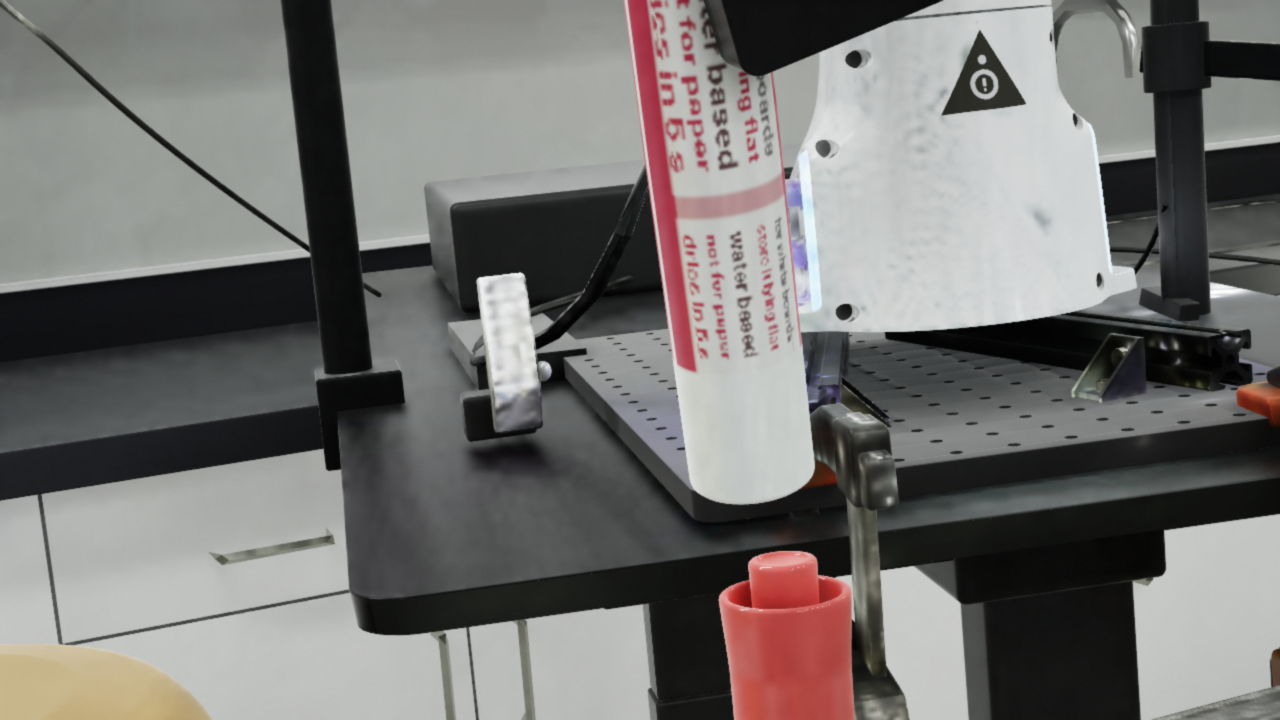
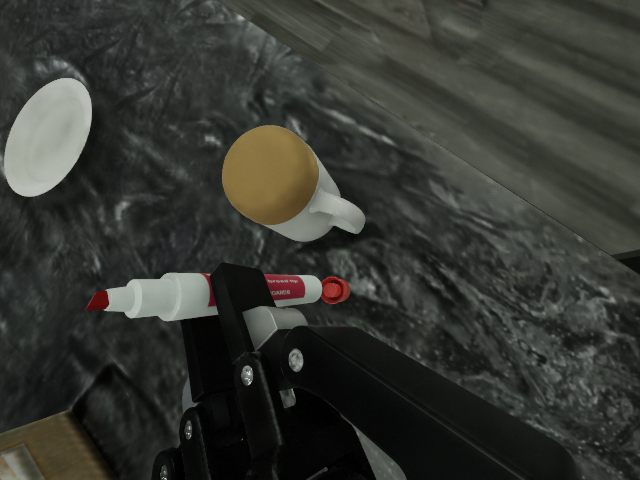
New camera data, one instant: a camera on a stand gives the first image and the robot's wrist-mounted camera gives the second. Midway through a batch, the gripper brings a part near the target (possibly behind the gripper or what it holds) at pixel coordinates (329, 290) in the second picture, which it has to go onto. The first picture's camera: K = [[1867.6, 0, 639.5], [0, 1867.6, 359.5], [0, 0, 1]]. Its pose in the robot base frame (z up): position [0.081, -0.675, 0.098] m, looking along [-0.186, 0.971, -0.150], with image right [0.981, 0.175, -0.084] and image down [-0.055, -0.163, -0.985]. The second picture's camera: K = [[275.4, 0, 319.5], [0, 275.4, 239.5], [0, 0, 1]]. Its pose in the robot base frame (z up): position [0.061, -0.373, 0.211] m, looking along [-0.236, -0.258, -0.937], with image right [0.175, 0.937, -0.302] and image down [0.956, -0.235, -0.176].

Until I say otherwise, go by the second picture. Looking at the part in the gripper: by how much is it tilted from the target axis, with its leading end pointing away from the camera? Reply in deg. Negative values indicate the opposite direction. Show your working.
Leading end at (311, 288)
50 mm back along its center line: (254, 292)
If it were straight, that would be at (275, 287)
The difference has a component of 23.1 px away from the camera
At about 1.88 px/mm, that's 23.1 / 1.88 = 12.3 mm
Its back end leans asin(12.3 / 50) = 14° that way, so its leading end points towards the camera
=> -14
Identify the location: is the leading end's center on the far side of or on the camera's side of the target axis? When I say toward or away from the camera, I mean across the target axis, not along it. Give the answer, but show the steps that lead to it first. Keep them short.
The second picture: leading end at (311, 288), target at (329, 290)
The first picture: leading end at (752, 477), target at (782, 558)
Let g be the gap along the axis, d the offset away from the second picture's camera, and s the offset downward in the second picture
s ≈ -0.4 mm
In the second picture it looks 11.8 mm out along the axis: 0.27 g + 0.96 d = 11.8
In the first picture it looks 11.2 mm out along the axis: 0.97 g - 0.24 d - 0.08 s = 11.2
Solving: g = 13.6 mm, d = 8.5 mm
=> far side
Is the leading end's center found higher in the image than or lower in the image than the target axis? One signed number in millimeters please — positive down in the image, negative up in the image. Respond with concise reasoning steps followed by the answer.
Leading end at (311, 288), target at (329, 290)
Gap along the axis ≈ 13.7 mm
Pushed straight on, it lands at (318, 289)
Its miss has a component of 0.7 px up in the image
Scale that way ≈ 1.5 px/mm
Offset = 0.7 / 1.5 = 0.5 mm
=> -0.5
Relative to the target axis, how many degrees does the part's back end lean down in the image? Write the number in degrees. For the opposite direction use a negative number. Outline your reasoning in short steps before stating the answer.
Leading end at (311, 288)
50 mm back along its center line: (254, 292)
If it were straight, that would be at (275, 287)
The difference has a component of 4.8 px down in the image
At about 2.15 px/mm, that's 4.8 / 2.15 = 2.2 mm
Its back end leans asin(2.2 / 50) = 3° that way, so its leading end points up in the image
=> 3
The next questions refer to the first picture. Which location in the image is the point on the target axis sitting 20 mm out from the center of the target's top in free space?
(771, 418)
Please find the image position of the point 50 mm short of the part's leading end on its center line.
(708, 120)
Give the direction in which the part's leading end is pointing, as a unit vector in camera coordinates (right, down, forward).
[0.13, 0.91, 0.39]
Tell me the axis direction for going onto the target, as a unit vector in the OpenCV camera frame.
[0.08, 0.99, 0.15]
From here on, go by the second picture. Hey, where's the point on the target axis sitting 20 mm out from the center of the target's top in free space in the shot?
(321, 289)
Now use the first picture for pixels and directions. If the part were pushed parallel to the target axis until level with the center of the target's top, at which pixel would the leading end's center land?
(760, 575)
